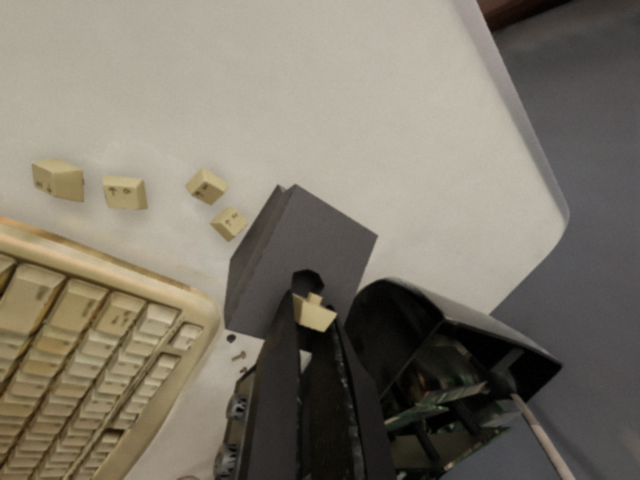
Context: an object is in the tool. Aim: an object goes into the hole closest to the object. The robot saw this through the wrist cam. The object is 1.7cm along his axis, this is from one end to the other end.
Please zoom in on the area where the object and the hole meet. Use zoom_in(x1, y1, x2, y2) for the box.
zoom_in(250, 240, 370, 360)
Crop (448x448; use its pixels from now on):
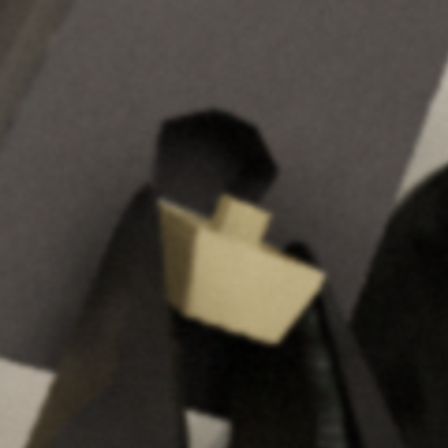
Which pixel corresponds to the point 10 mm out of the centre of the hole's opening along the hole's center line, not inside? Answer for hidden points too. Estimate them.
[246, 182]
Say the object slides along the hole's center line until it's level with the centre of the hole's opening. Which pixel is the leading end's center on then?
[191, 232]
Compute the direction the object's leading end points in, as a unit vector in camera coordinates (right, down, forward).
[-0.44, 0.01, 0.90]
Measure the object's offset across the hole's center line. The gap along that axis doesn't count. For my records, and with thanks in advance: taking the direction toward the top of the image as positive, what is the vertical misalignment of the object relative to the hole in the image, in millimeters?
-8.2 mm
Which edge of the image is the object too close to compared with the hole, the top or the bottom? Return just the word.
bottom
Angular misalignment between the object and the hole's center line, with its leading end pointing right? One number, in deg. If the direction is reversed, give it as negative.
-1
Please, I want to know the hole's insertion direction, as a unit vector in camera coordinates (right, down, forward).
[-0.43, -0.01, 0.90]
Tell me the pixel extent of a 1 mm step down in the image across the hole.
7.6
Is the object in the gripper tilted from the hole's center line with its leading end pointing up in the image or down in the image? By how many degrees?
Down, 1°
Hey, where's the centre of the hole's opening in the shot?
[214, 166]
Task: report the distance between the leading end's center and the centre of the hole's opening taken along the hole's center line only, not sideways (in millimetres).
2.8 mm
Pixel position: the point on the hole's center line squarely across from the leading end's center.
[223, 171]
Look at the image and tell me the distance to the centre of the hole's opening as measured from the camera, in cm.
10.9 cm
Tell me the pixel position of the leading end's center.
[198, 237]
